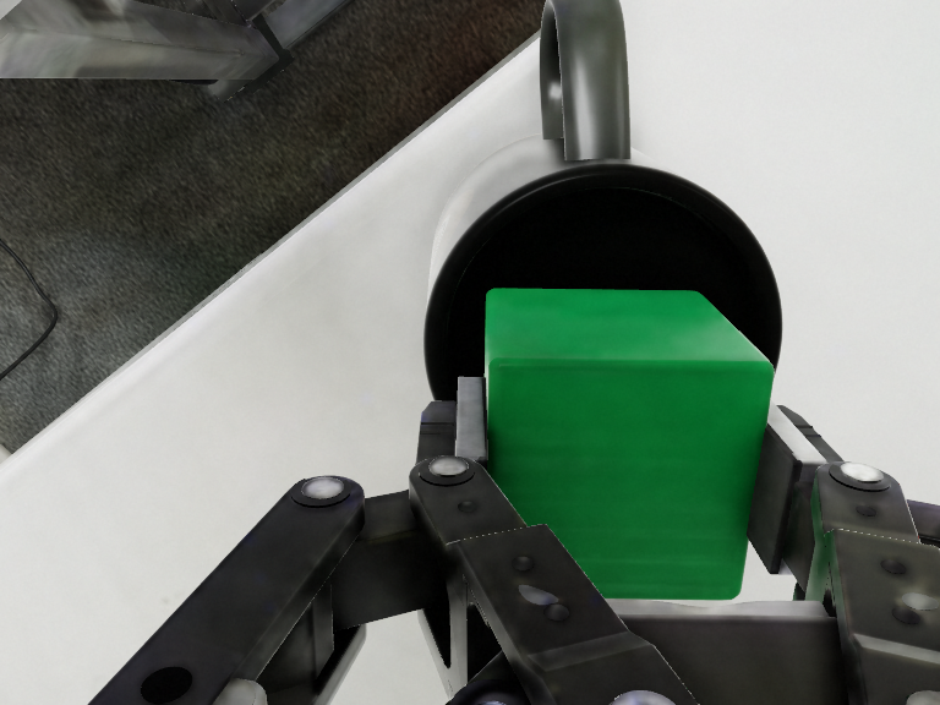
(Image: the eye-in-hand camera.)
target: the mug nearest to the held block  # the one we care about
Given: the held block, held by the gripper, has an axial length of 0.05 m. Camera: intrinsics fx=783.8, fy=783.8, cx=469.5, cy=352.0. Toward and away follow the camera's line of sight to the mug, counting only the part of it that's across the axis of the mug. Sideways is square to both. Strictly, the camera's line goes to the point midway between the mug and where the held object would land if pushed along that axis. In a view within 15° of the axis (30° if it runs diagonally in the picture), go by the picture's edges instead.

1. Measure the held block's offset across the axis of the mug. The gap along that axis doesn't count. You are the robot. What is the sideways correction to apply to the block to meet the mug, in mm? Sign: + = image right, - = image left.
+7.1 mm
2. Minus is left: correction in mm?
7.1 mm
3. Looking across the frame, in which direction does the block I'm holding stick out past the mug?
To the left.
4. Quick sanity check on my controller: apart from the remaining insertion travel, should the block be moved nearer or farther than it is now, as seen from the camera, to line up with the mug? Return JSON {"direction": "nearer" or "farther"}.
{"direction": "nearer"}
